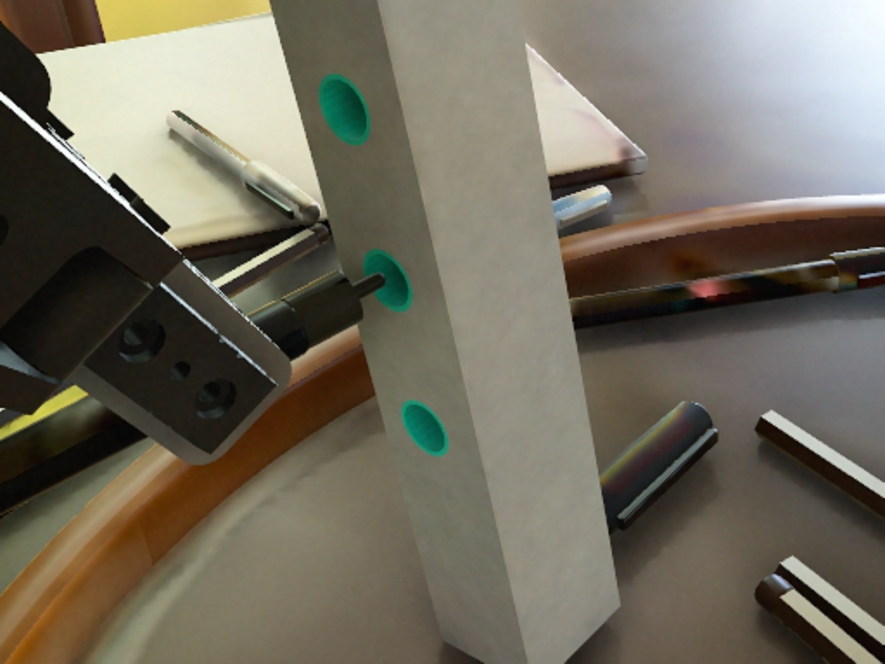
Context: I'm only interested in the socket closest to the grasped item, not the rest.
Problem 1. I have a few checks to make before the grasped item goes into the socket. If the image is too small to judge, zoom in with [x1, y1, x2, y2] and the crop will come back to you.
[240, 200, 450, 410]
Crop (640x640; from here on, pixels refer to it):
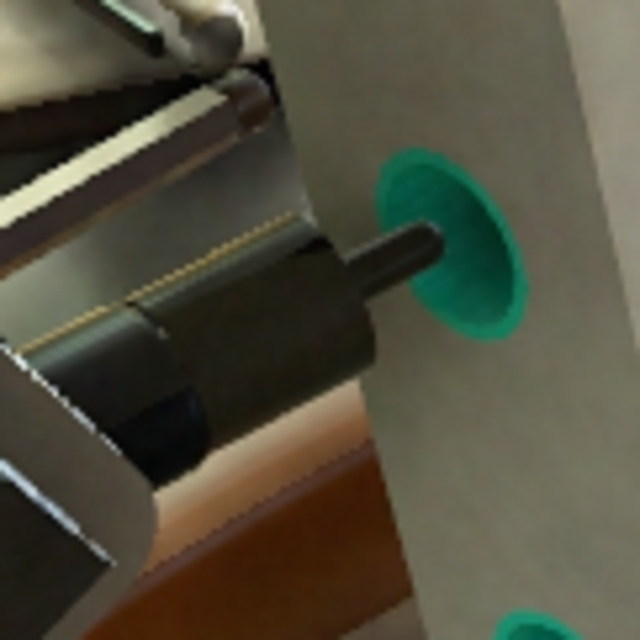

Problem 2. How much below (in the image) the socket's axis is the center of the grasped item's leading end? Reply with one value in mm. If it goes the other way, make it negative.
-0.8

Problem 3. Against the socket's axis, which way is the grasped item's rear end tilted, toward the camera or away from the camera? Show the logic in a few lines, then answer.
If it were straight, the grasped item would be seen about 57° from end-on
It's seen about 69° from end-on
Its rear end leans 69 - 57 = 12° away from the camera, so its leading end points toward the camera
Final answer: Away
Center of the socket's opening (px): (450, 245)
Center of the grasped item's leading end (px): (441, 234)
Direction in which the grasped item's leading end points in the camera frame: [0.81, -0.45, 0.37]
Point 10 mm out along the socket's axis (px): (320, 326)
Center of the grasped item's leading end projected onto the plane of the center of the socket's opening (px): (466, 219)
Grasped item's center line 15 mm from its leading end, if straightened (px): (239, 359)
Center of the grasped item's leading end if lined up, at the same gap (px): (426, 260)
